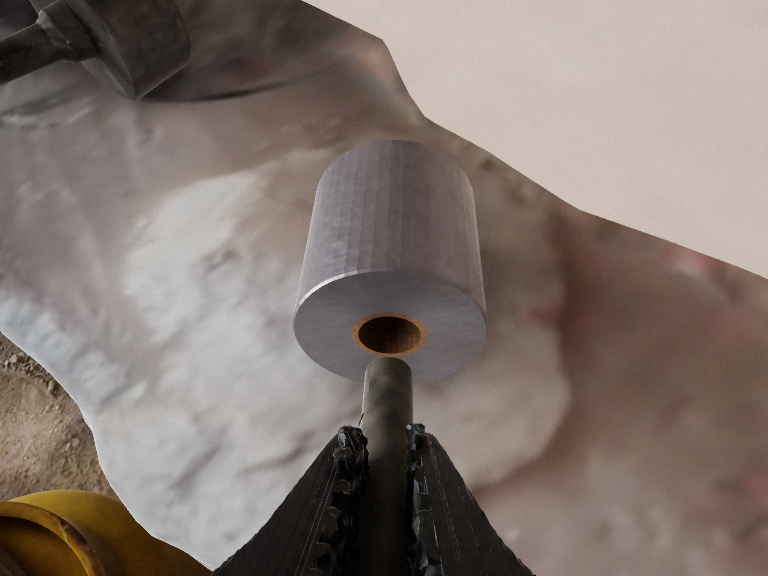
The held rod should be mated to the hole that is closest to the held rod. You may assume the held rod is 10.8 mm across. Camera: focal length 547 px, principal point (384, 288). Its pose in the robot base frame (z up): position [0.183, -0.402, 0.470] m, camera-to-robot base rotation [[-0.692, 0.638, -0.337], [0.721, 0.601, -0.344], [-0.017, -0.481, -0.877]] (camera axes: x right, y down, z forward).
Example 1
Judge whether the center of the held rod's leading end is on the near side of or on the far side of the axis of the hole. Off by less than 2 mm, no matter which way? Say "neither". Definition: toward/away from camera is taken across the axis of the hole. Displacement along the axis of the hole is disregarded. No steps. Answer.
neither

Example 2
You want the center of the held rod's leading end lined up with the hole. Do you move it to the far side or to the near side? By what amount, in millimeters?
far side, 0.4 mm

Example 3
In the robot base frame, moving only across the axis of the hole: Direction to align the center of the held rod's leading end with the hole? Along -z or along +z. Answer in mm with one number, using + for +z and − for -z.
-0.4

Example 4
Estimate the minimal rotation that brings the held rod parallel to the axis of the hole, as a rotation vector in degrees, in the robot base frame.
[-9, 11, 0]

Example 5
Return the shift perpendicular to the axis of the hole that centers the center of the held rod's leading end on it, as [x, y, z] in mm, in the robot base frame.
[0.2, -0.1, -0.4]

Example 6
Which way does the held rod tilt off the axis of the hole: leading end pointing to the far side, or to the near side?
far side

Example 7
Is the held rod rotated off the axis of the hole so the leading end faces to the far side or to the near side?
far side

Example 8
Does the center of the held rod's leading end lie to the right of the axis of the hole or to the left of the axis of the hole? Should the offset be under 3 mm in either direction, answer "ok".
ok
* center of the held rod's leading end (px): (388, 372)
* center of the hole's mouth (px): (389, 335)
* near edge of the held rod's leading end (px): (389, 355)
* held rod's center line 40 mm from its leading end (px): (383, 536)
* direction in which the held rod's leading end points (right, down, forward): [0.03, -0.57, 0.82]
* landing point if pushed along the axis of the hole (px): (390, 334)
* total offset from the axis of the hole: 0.4 mm
